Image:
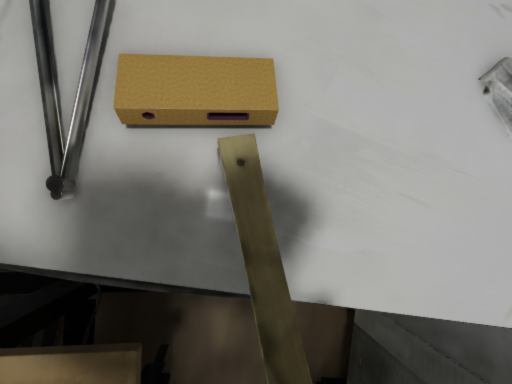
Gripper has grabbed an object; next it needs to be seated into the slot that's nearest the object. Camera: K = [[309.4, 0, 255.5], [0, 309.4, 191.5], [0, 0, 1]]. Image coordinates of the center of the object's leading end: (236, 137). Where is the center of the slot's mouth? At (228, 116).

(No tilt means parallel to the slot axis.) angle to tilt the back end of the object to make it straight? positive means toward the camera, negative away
-3.9°

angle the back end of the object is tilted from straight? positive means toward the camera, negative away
+3.9°

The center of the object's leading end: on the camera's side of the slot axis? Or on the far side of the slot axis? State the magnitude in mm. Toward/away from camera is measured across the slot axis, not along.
3.7 mm to the camera's side

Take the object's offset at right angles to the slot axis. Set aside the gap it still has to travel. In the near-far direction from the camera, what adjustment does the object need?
Move it farther from the camera.

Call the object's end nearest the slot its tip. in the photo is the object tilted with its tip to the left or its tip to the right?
left

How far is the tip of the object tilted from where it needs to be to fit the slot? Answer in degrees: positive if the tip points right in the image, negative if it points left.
-8.1°

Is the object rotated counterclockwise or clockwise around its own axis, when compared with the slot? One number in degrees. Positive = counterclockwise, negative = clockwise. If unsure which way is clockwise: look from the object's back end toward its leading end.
-1.0

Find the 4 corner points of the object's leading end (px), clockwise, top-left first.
(217, 136), (254, 132), (253, 138), (217, 142)

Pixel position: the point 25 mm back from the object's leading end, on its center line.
(243, 170)

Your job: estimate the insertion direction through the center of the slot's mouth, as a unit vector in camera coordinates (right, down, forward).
[-0.07, -0.94, 0.34]

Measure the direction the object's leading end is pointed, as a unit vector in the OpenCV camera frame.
[-0.21, -0.90, 0.39]

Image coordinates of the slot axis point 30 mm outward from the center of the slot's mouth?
(229, 155)

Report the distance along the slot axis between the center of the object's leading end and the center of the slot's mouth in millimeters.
18.7 mm

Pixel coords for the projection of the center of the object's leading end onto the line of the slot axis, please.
(229, 140)

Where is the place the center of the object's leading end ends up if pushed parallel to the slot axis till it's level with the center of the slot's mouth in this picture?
(234, 113)

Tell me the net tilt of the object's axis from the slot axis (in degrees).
9.0
